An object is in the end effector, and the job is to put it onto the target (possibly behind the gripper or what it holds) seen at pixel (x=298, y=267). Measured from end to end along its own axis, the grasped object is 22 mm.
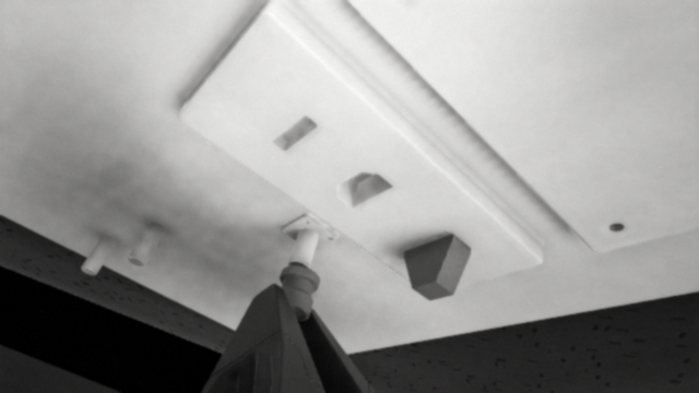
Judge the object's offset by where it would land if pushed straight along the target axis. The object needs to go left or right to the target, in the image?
Left
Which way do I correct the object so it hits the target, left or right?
left
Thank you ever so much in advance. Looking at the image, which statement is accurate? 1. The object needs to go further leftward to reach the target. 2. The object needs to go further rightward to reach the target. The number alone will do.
1
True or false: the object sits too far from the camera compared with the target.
False
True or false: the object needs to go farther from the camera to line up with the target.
True
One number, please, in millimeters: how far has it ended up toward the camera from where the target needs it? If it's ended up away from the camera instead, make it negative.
+2 mm
